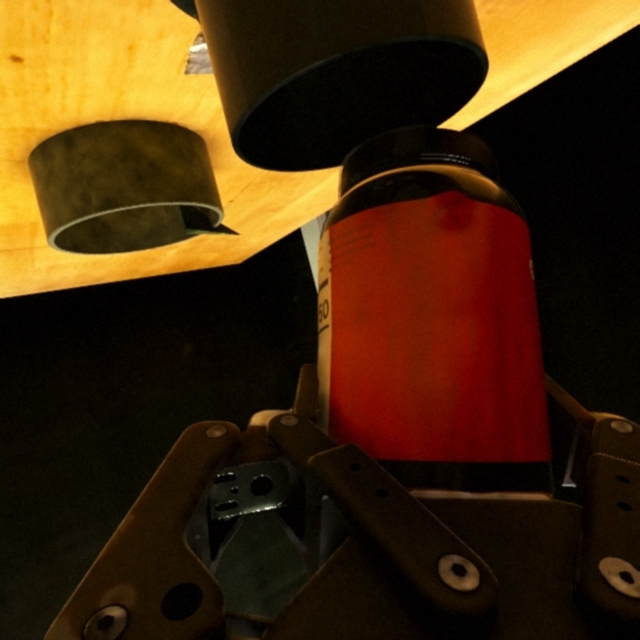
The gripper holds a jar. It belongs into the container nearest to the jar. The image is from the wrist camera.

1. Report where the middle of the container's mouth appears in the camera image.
[357, 121]

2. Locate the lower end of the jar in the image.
[414, 174]

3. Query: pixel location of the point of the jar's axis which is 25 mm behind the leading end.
[417, 237]

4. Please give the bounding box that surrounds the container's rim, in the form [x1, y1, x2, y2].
[238, 41, 482, 170]

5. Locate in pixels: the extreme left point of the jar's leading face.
[340, 185]

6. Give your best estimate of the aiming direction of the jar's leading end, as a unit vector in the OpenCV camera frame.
[0.02, -0.97, 0.25]

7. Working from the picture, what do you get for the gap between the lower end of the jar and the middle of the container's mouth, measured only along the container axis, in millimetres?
14.2

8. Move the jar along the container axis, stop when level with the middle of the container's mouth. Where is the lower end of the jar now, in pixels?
[405, 137]

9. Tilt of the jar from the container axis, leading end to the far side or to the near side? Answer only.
far side

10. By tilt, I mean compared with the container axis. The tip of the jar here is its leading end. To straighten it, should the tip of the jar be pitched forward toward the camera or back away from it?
The tip should be pitched forward toward the camera.

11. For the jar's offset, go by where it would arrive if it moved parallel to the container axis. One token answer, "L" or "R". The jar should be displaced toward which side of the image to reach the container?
L

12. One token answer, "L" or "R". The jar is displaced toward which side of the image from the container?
R

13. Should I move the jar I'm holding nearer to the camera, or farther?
I should move it nearer.

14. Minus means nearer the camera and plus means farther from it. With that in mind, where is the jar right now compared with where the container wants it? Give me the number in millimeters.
+29.0 mm
